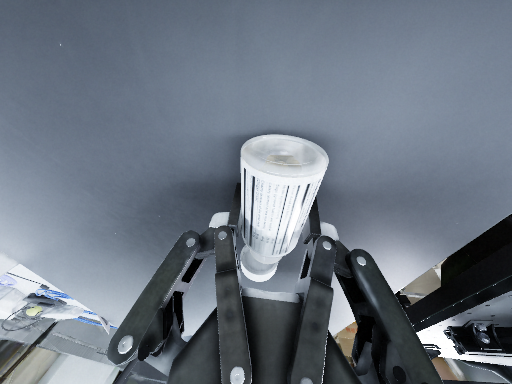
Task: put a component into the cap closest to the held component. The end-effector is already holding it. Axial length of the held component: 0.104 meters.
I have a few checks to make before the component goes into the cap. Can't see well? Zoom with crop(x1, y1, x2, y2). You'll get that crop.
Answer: crop(130, 90, 370, 330)
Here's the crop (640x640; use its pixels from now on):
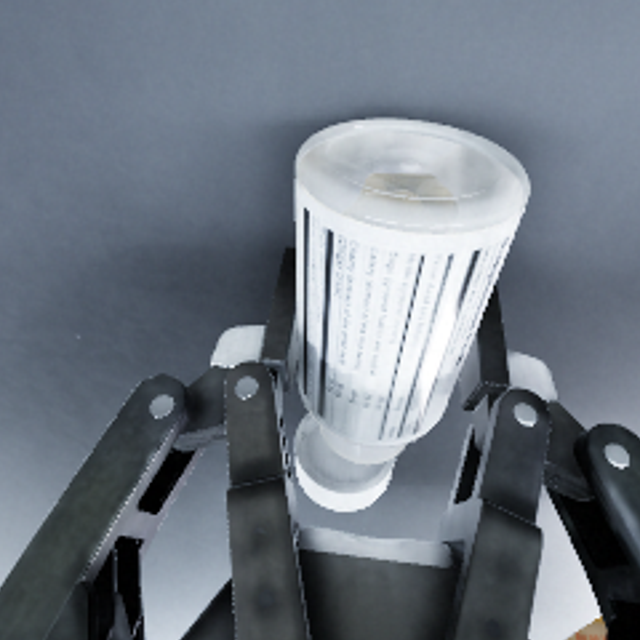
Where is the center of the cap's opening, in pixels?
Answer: [345, 442]
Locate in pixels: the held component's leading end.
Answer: [364, 418]
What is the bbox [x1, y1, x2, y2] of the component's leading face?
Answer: [318, 379, 410, 464]
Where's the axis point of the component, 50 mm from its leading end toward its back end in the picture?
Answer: [381, 327]
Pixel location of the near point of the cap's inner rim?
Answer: [338, 486]
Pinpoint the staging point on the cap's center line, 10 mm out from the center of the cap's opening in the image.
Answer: [347, 427]
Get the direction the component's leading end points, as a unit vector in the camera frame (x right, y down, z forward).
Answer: [-0.05, 0.77, 0.63]
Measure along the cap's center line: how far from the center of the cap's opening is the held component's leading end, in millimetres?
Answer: 14.0 mm
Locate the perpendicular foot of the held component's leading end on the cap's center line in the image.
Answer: [348, 420]
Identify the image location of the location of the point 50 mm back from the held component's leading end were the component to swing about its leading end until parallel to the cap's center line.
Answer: [381, 320]
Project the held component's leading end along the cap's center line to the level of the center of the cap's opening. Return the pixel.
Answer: [361, 439]
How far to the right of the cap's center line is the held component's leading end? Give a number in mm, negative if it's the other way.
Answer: 6.1
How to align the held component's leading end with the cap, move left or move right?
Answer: left
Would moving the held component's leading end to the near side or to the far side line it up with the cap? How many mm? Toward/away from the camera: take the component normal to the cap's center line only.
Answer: near side, 2.3 mm
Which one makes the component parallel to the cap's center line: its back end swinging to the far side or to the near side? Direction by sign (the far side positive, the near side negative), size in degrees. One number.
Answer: 3.8
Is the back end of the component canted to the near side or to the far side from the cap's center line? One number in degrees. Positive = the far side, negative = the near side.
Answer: -3.8
